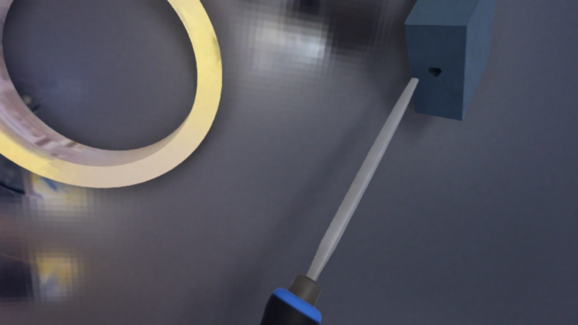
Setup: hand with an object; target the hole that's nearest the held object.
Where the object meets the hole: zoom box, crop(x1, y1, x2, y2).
crop(360, 40, 460, 140)
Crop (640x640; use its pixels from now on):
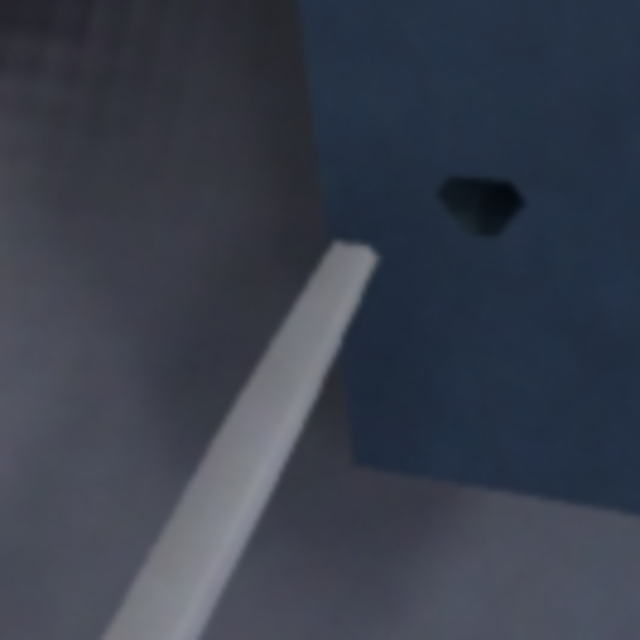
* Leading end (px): x=350, y=256

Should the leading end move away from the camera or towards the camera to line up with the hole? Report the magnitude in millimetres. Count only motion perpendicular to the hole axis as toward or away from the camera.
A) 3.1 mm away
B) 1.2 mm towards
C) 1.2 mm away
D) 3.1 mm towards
D

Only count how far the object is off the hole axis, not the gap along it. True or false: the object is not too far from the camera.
False
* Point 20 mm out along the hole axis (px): x=366, y=436
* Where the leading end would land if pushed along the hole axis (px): x=378, y=204
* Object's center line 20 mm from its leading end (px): x=232, y=482
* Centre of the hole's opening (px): x=480, y=207
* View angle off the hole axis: 47 degrees
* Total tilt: 0 degrees
